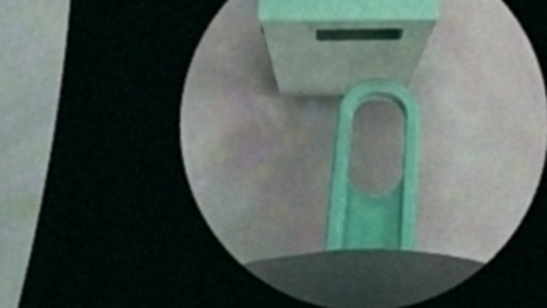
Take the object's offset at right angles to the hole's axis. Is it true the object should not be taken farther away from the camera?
Yes

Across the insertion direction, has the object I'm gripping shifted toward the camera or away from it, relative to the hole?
It has shifted away from the camera.

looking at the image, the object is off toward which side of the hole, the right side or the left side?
the right side

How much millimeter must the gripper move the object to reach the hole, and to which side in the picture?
5.3 mm to the left

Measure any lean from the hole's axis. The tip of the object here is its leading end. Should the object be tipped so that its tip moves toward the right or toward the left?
Its tip should move toward the left.

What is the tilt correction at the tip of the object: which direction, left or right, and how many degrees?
Left, 6°
